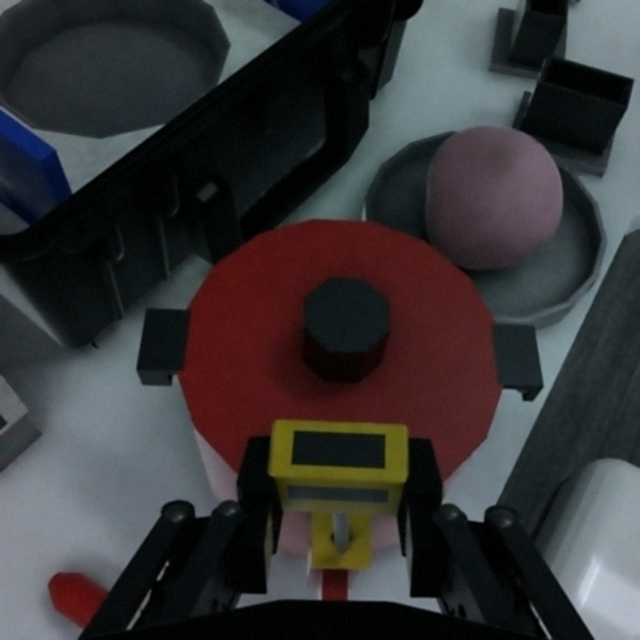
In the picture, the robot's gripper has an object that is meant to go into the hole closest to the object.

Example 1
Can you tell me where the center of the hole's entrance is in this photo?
(341, 536)

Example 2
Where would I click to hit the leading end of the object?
(342, 551)

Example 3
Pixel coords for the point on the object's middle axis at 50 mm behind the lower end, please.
(340, 489)

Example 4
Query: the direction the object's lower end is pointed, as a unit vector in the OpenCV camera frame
[0.04, 0.57, 0.82]

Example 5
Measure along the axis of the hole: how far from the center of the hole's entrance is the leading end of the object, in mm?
Unclear from nearly end-on: probably 0 to 13 mm. A side view would settle it.

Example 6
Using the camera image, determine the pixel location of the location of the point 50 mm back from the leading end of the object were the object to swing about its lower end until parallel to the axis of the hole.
(357, 504)

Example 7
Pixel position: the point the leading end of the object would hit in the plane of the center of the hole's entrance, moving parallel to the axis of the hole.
(341, 553)

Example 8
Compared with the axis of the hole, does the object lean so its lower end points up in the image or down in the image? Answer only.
down

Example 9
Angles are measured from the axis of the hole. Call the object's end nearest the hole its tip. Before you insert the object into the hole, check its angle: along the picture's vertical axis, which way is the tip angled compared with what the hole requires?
Down

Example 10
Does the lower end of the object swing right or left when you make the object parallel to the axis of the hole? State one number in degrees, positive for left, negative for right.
4.7

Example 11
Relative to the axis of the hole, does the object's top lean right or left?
left

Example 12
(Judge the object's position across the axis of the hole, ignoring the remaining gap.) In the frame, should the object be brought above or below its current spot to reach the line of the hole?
Above

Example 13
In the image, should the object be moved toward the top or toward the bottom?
Top
